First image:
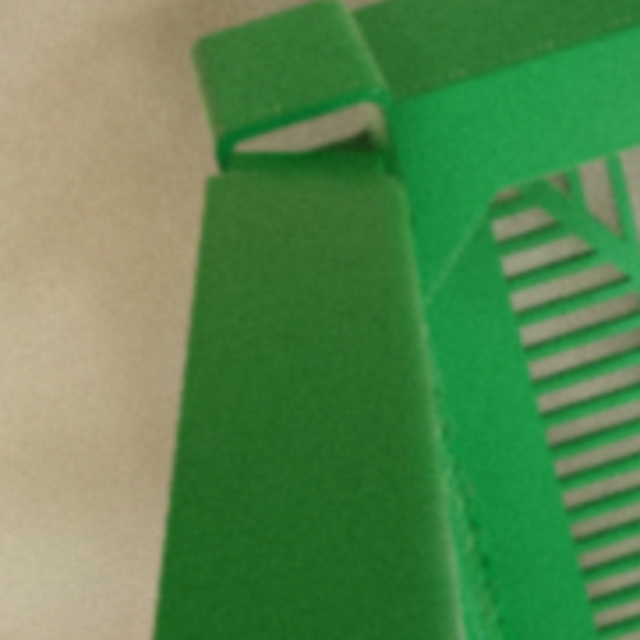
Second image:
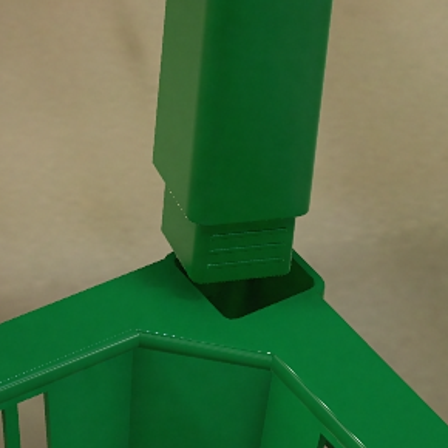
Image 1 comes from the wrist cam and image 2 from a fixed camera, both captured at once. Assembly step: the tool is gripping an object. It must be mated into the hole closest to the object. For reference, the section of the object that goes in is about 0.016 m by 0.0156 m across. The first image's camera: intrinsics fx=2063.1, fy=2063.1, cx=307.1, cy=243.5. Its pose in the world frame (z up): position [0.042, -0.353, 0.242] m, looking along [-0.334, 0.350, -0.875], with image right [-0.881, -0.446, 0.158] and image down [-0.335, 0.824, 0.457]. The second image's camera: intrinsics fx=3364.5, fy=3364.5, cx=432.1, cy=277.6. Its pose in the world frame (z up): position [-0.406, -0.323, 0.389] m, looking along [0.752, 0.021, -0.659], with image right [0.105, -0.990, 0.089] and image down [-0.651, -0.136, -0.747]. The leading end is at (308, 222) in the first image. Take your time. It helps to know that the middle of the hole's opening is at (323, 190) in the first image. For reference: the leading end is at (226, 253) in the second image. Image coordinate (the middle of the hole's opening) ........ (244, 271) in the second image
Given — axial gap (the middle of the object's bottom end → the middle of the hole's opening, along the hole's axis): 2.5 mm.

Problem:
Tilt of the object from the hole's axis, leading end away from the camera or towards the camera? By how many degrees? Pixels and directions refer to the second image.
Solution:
10.1° towards
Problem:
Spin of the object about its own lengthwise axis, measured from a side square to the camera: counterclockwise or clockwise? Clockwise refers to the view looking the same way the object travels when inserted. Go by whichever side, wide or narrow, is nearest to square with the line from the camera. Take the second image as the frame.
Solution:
Counterclockwise
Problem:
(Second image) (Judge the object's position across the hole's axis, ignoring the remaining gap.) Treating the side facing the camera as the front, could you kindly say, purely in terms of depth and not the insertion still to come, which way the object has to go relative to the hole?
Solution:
Toward the front
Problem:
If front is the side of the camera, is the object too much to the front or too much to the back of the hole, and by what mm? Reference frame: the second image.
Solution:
Too much to the back, 1.1 mm.
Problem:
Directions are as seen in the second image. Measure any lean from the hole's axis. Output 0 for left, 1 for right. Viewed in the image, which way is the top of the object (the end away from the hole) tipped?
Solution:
1
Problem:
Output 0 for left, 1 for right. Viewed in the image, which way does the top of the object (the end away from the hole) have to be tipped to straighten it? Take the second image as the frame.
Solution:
0
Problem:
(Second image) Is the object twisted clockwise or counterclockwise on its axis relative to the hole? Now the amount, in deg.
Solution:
15.2° clockwise
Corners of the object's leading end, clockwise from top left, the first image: (229, 151), (384, 149), (384, 292), (233, 293)
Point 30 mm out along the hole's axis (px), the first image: (378, 335)
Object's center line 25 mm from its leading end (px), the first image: (309, 325)
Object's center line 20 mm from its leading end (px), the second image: (238, 136)
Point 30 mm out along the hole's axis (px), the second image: (255, 116)
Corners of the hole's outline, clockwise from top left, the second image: (169, 259), (259, 223), (319, 284), (229, 321)
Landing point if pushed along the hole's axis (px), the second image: (225, 265)
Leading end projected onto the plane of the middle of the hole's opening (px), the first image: (304, 211)
